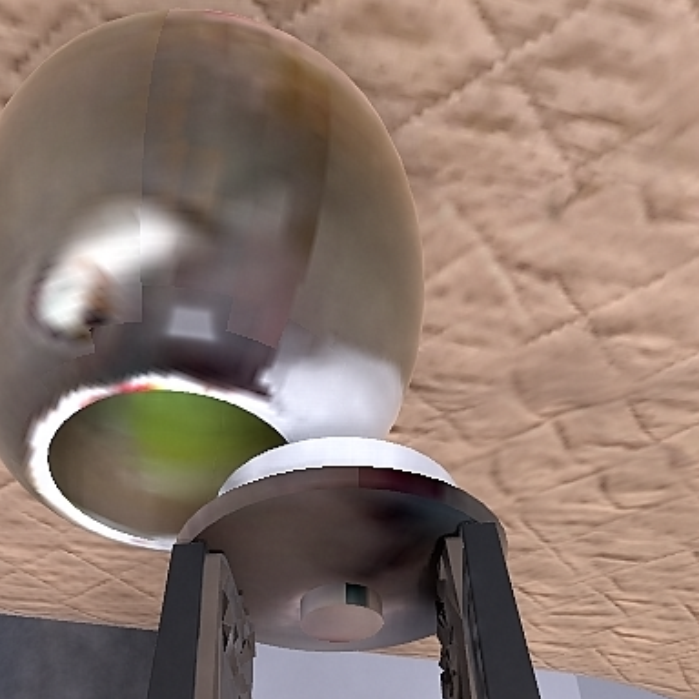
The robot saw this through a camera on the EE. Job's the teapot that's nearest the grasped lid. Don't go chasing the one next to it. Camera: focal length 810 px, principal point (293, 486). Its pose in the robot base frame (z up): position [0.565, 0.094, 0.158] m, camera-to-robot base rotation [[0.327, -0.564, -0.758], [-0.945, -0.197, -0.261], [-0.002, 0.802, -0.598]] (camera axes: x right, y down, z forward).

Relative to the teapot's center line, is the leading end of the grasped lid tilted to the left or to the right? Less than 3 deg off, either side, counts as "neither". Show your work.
Leading end at (337, 514)
10 mm back along its center line: (339, 574)
If it were straight, that would be at (339, 574)
The difference has a component of 0.4 px to the right
At about 7.24 px/mm, that's 0.4 / 7.24 = 0.1 mm
Its rear end leans asin(0.1 / 10) = 1° that way, so its leading end points to the left
=> neither
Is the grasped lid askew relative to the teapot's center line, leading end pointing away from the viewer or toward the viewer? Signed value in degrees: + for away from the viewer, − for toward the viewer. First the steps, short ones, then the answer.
Leading end at (337, 514)
10 mm back along its center line: (339, 574)
If it were straight, that would be at (339, 574)
The difference has a component of 0.3 px away from the viewer
At about 3.78 px/mm, that's 0.3 / 3.78 = 0.1 mm
Its rear end leans asin(0.1 / 10) = 1° that way, so its leading end points toward the viewer
=> -1
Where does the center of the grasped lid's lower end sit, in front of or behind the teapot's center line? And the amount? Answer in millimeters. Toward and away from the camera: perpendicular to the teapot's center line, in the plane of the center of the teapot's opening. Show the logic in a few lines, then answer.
Leading end at (337, 514), teapot at (175, 476)
Gap along the axis ≈ 11.1 mm
Pushed straight in, it lands at (334, 455)
Its miss has a component of 27.3 px toward the viewer
Scale that way ≈ 3.96 px/mm
Offset = 27.3 / 3.96 = 6.9 mm
=> 6.9 mm in front
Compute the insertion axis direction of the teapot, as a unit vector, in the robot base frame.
[0.00, 0.00, -1.00]
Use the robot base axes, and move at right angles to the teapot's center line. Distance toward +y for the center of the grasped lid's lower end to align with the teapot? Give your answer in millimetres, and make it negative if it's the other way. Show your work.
Move to the right ≈ -24.6 mm, along [0.27, -0.96, 0.00]
Move away from the viewer ≈ 6.9 mm, along [-0.96, -0.27, 0.00]
y: -24.6 × -0.96 + 6.9 × -0.27 = 21.8 mm
=> +21.8
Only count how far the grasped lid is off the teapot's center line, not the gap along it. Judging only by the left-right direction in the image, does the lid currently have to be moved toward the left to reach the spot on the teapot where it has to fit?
Yes
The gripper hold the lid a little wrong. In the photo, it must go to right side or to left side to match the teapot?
Left side
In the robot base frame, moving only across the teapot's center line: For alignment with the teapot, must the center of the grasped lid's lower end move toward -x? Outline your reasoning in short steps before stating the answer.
Move to the right ≈ -24.6 mm, along [0.27, -0.96, 0.00]
Move away from the viewer ≈ 6.9 mm, along [-0.96, -0.27, 0.00]
x: -24.6 × 0.27 + 6.9 × -0.96 = -13.3 mm
=> Yes
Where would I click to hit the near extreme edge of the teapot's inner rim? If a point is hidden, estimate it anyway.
(168, 389)
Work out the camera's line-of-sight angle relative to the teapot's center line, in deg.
53
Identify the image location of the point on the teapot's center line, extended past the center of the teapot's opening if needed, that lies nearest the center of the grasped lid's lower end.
(169, 534)
